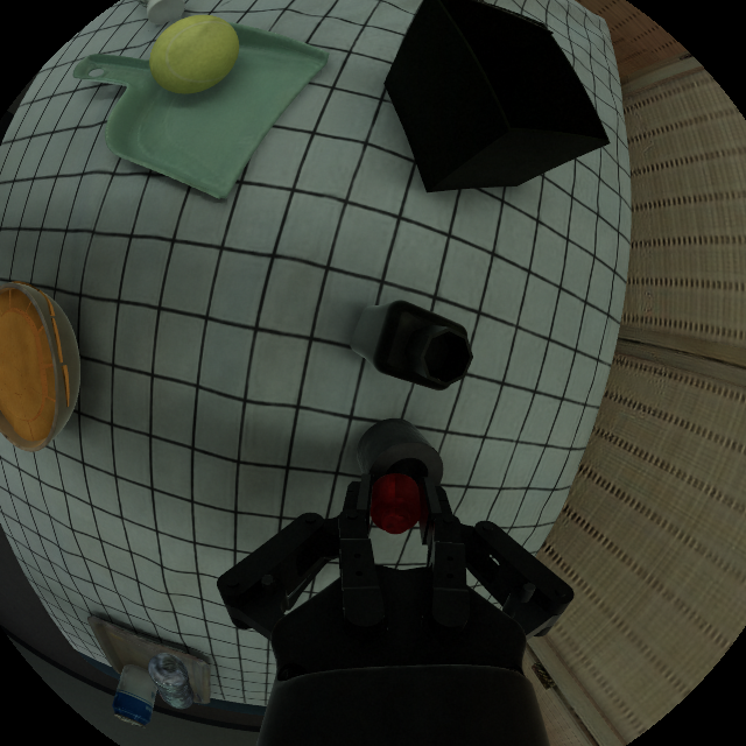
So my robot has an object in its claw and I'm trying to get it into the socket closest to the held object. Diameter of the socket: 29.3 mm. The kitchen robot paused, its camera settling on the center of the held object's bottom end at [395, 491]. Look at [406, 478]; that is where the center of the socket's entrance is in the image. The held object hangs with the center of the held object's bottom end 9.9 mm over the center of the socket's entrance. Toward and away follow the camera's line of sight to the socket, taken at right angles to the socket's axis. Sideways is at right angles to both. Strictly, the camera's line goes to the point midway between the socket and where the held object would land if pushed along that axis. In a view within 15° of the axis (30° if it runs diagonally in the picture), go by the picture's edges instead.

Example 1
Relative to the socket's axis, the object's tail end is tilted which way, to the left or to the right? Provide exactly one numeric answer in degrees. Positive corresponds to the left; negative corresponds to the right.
14
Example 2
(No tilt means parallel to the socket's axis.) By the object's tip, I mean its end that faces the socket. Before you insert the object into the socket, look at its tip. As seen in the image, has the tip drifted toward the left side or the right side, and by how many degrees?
The right side, 14 degrees
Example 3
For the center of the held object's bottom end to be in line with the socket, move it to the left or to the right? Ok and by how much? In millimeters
10.1 mm right
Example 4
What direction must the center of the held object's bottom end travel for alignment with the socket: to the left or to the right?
right
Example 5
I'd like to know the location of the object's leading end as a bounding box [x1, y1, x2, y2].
[371, 472, 418, 509]
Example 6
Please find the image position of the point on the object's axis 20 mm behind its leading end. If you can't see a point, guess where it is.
[395, 513]
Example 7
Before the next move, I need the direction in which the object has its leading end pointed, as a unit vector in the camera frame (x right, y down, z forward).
[0.04, -0.26, 0.96]
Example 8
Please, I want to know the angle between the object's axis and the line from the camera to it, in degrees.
37
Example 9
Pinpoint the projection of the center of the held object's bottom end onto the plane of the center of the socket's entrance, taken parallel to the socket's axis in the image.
[391, 483]
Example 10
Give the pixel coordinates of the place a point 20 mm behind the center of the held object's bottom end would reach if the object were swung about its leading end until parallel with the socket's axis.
[404, 511]
